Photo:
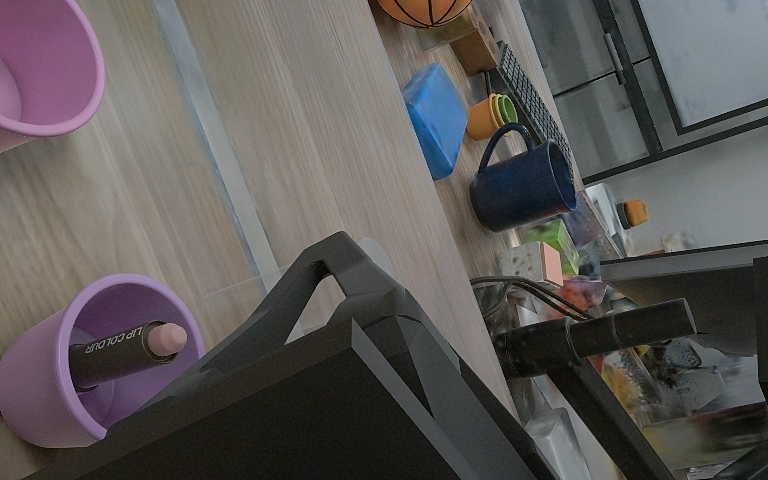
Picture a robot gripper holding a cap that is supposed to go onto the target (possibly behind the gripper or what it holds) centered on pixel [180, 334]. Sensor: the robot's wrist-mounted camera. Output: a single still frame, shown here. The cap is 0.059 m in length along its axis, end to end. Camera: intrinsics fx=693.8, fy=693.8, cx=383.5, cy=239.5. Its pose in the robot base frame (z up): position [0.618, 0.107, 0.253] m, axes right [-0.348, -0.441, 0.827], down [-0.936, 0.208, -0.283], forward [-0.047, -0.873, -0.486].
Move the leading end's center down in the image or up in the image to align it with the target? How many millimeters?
0.3 mm up
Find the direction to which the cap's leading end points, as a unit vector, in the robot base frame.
[-0.01, 0.04, -1.00]
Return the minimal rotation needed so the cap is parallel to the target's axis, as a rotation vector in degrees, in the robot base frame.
[-2, 0, 0]
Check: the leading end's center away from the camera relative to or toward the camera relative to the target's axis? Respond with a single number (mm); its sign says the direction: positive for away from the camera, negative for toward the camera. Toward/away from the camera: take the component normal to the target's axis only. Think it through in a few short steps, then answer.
Leading end at (219, 323), target at (180, 334)
Gap along the axis ≈ 22.1 mm
Pushed straight on, it lands at (171, 338)
Its miss has a component of 10.5 px toward the camera
Scale that way ≈ 2.35 px/mm
Offset = 10.5 / 2.35 = 4.5 mm
=> -4.5
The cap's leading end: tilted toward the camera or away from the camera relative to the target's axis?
toward
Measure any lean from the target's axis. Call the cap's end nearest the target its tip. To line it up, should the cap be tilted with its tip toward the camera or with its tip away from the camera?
Tilt it 2° with its tip away from the camera.
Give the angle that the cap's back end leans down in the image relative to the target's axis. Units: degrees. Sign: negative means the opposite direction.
-1
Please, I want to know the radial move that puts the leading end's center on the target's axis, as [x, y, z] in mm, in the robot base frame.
[-0.1, -4.5, 0.0]
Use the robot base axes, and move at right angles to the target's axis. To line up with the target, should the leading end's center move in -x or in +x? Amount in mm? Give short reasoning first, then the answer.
Move down in the image ≈ -0.3 mm, along [-0.99, 0.10, 0.00]
Move away from the camera ≈ 4.5 mm, along [-0.10, -0.99, 0.00]
x: -0.3 × -0.99 + 4.5 × -0.1 = -0.2 mm
=> 0.2 mm -x
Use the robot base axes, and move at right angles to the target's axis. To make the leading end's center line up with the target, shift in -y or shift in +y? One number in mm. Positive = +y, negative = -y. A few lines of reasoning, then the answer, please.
Move down in the image ≈ -0.3 mm, along [-0.99, 0.10, 0.00]
Move away from the camera ≈ 4.5 mm, along [-0.10, -0.99, 0.00]
y: -0.3 × 0.1 + 4.5 × -0.99 = -4.5 mm
=> -4.5
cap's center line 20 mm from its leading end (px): (268, 307)
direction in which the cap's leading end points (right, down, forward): [-0.84, 0.30, 0.45]
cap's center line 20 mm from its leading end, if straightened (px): (267, 308)
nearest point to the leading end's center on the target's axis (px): (228, 319)
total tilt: 2°
